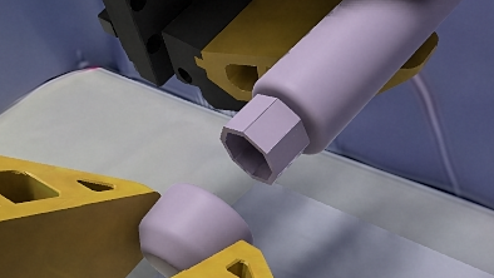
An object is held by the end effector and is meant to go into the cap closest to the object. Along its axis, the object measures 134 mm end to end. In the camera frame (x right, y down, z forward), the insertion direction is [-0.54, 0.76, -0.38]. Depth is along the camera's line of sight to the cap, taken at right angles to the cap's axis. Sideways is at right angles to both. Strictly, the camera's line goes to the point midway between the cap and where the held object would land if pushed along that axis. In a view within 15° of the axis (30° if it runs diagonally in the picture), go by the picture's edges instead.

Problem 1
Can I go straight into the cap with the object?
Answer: No. Swing the object's back end 6° to the left and 4° further from the camera, pivoting on its leading end. Move the object 0.0019 m to the right and 0.0017 m further from the camera. Then push it straight in.
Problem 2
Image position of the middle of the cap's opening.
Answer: (214, 214)
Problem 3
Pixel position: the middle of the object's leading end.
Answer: (247, 156)
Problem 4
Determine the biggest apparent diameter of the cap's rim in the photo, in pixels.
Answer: 87
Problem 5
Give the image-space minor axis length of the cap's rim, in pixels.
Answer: 29
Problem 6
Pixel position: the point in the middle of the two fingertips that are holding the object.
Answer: (436, 17)
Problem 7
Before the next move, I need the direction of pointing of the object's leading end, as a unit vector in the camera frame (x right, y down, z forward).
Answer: [-0.64, 0.70, -0.32]
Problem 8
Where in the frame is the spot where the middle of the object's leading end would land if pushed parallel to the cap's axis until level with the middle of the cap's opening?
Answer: (208, 206)
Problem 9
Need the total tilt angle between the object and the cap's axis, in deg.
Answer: 7
